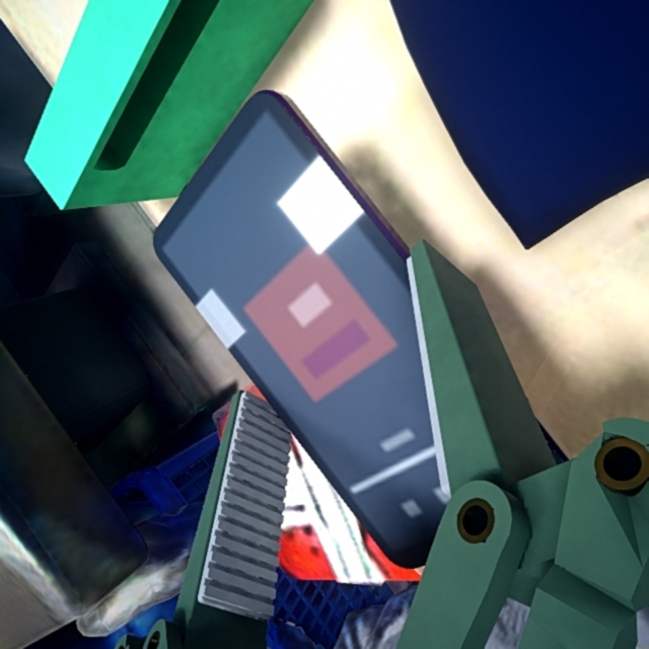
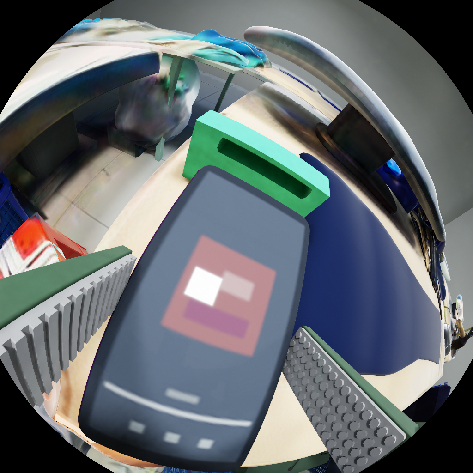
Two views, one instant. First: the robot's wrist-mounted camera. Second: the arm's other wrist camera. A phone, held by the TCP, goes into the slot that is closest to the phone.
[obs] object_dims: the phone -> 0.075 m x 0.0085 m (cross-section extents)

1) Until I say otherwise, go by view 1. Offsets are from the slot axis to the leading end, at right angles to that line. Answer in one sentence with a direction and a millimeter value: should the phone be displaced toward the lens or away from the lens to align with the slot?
It should be displaced 5.5 mm away from the lens.

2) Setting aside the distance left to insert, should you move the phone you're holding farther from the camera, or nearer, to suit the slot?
Farther

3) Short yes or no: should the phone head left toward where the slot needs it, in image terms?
No

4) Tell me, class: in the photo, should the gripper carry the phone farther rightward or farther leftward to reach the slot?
It should carry it farther rightward.
